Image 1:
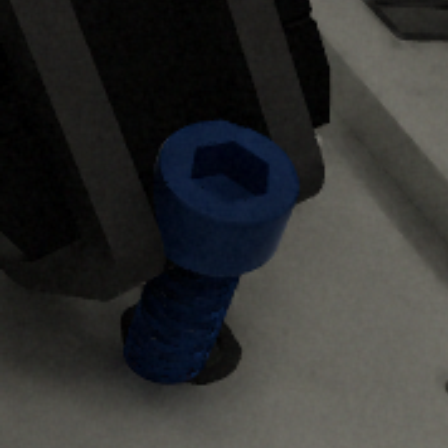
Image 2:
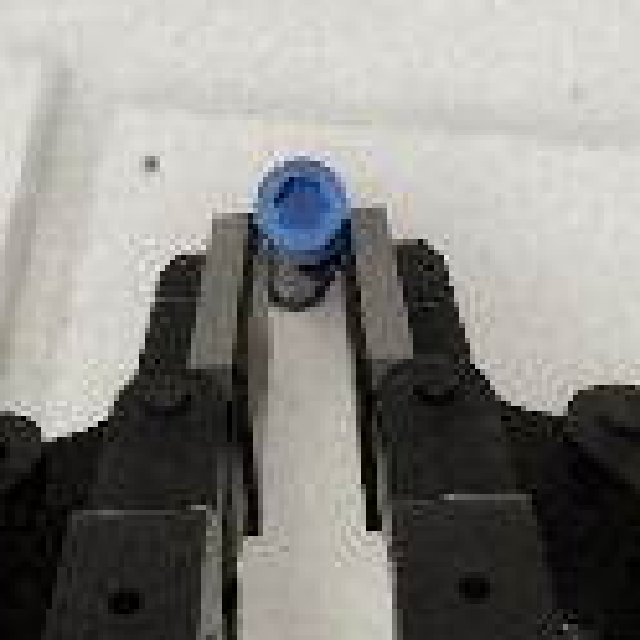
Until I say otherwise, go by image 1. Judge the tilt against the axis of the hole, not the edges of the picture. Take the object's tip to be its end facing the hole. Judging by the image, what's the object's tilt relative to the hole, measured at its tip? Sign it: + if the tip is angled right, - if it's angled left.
3°
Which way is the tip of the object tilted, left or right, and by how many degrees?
Right, 3 degrees
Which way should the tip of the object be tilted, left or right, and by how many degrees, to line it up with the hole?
Left, 3 degrees
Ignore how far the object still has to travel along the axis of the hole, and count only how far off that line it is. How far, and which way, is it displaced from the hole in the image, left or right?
1 mm left
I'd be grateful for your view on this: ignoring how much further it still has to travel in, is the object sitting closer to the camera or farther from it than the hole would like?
closer
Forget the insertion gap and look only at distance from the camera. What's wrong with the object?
Too close to the camera.
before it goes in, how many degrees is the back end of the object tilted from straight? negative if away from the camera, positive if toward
+12°
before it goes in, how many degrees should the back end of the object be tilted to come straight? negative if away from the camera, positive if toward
-12°
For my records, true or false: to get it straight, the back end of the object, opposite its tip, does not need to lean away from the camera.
False
